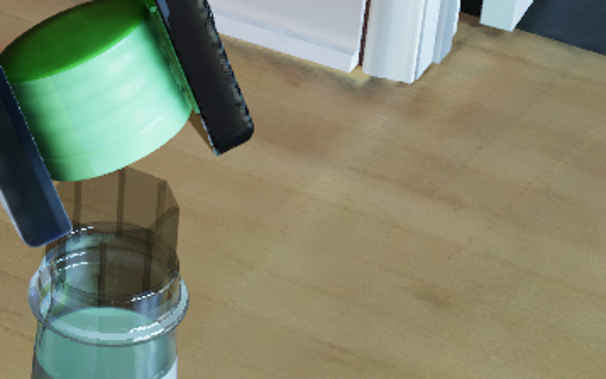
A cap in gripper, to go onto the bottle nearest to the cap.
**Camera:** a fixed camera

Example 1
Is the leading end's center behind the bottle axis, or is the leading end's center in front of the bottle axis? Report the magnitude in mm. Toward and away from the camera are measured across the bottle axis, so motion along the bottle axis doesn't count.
in front, 0.2 mm

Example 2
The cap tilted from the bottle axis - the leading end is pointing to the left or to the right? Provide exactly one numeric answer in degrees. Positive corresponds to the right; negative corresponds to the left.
26

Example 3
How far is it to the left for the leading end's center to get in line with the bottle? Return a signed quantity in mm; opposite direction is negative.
-0.3

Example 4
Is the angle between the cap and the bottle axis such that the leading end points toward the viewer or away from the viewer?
toward

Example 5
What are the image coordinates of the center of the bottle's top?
(113, 200)

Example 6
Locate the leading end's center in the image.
(115, 136)

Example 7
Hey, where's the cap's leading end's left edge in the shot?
(37, 165)

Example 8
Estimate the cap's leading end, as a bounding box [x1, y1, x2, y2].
[38, 91, 193, 182]

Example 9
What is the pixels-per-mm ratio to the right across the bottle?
6.4

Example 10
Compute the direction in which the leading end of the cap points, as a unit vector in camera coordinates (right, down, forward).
[0.38, 0.84, 0.40]

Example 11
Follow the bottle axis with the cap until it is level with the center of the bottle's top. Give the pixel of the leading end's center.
(111, 200)

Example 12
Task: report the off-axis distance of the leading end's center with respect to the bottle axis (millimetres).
0.3 mm
